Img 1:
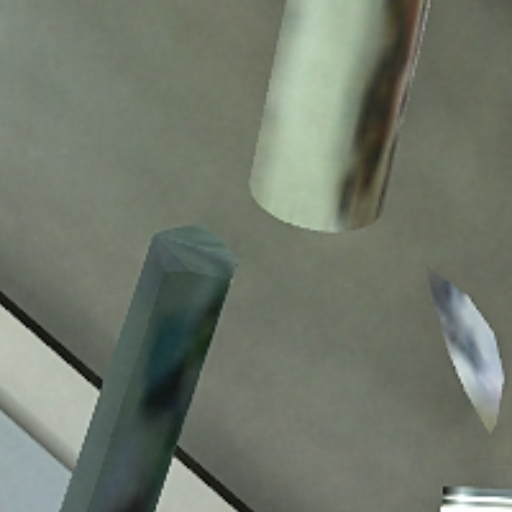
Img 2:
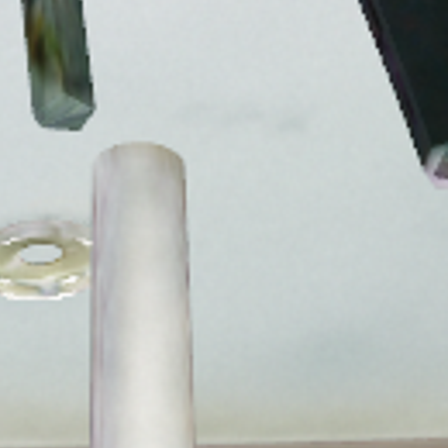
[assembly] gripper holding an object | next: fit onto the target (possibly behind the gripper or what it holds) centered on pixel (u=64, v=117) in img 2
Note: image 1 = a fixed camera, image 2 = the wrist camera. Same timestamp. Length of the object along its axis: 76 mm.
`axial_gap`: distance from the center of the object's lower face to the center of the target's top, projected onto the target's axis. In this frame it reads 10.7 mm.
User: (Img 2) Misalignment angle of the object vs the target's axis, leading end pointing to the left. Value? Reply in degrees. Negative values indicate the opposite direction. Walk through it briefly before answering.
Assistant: Leading end at (138, 167)
30 mm back along its center line: (141, 379)
If it were straight, that would be at (162, 377)
The difference has a component of 20.4 px to the left
At about 8.35 px/mm, that's 20.4 / 8.35 = 2.4 mm
Its tail end leans asin(2.4 / 30) = 5° that way, so its leading end points to the right
Final answer: -5

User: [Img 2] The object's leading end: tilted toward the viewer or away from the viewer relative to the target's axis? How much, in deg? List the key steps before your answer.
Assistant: Leading end at (138, 167)
30 mm back along its center line: (141, 379)
If it were straight, that would be at (162, 377)
The difference has a component of 1.1 px away from the viewer
At about 3.06 px/mm, that's 1.1 / 3.06 = 0.4 mm
Its tail end leans asin(0.4 / 30) = 1° that way, so its leading end points toward the viewer
Final answer: 1 degree toward

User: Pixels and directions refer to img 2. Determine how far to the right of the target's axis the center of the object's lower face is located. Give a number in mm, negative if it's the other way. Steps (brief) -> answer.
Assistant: Leading end at (138, 167), target at (64, 117)
Gap along the axis ≈ 10.7 mm
Pushed straight on, it lands at (130, 104)
Its miss has a component of 67.4 px to the right
Scale that way ≈ 7.22 px/mm
Offset = 67.4 / 7.22 = 9.3 mm
Final answer: +9.3

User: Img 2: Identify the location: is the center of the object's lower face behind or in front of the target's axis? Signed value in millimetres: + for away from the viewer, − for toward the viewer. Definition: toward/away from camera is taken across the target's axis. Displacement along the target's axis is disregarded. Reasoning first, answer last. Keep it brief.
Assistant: Img 2: leading end at (138, 167), target at (64, 117)
Img 1: leading end at (316, 194), target at (195, 247)
Let g be the gap along the axis, d the offset away from img 2's camera, and s the offset to the right in img 2
s ≈ 9.3 mm
In img 2 it looks 7.4 mm out along the axis: 0.8 g + 0.6 d - 0.02 s = 7.4
In img 1 it looks 7.7 mm out along the axis: 0.84 g - 0.5 d - 0.22 s = 7.7
Solving: g = 10.7 mm, d = -1.6 mm
Final answer: -1.6

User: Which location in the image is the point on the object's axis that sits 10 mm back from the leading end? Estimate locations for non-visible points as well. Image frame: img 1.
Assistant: (336, 100)

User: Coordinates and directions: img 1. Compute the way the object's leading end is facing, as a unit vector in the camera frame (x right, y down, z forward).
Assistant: [-0.18, 0.84, 0.51]

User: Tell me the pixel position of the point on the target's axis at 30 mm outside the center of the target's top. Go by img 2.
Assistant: (79, 310)

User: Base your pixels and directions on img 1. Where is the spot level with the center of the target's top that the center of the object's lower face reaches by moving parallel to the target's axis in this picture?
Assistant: (287, 288)
